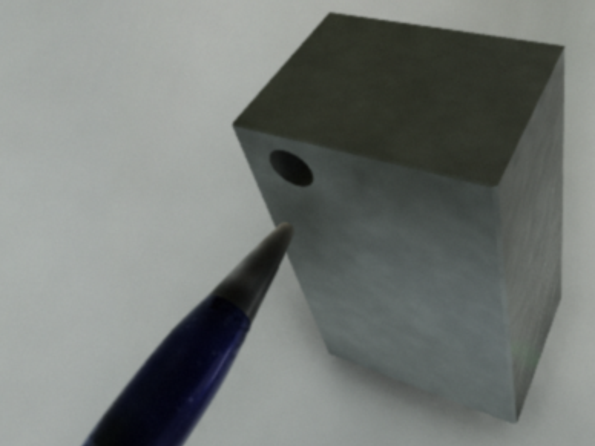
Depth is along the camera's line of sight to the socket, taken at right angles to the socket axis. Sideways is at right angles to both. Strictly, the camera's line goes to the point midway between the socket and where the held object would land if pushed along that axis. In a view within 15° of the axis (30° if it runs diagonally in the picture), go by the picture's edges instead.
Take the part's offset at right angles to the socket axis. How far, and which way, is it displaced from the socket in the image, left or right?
5.8 mm right

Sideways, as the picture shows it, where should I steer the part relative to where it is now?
Further left

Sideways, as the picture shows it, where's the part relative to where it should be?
Too far right

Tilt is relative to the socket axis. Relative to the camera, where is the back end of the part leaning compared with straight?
Toward the camera
